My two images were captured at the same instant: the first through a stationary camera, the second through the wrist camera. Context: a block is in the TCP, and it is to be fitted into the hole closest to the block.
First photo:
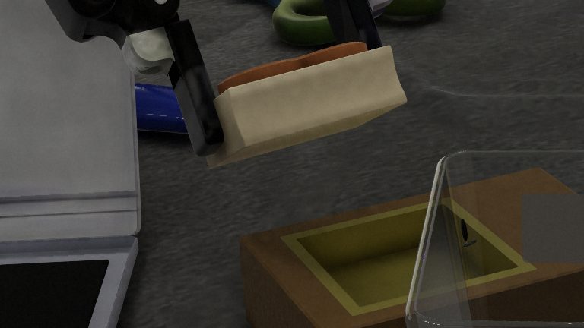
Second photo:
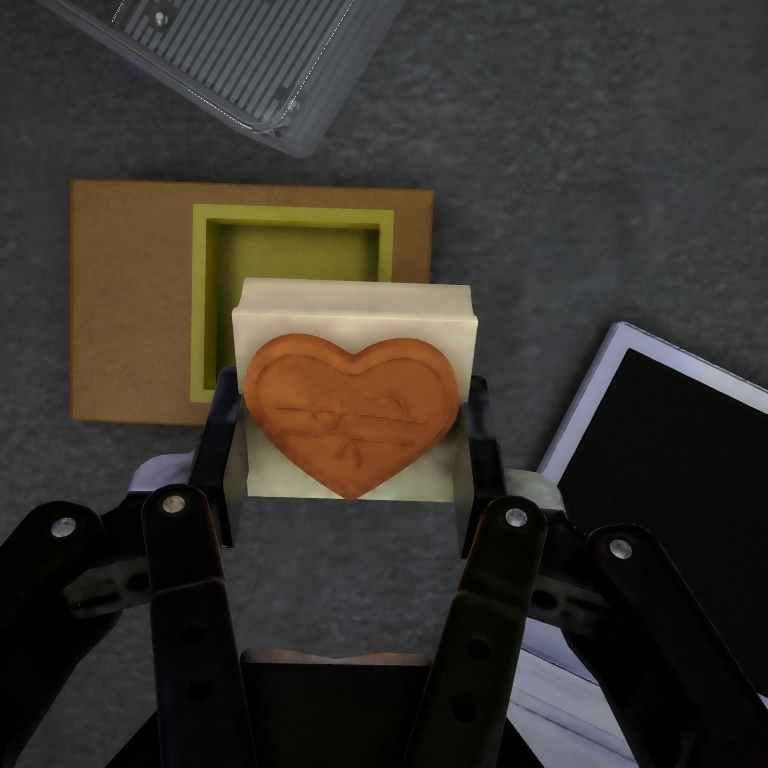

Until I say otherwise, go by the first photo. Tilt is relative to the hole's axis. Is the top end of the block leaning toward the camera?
No
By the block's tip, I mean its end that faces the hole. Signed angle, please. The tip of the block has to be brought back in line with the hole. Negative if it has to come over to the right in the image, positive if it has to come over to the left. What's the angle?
13.1°
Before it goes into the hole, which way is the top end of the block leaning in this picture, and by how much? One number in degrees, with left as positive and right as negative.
13.1°
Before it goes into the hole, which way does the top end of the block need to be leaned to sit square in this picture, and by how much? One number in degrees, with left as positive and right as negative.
-13.1°
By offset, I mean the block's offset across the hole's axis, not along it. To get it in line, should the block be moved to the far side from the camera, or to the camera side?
To the camera side, 7 mm.
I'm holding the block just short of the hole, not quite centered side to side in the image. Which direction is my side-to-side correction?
Rightward.
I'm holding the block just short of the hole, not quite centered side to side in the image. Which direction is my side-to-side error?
Leftward.
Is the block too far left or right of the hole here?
left
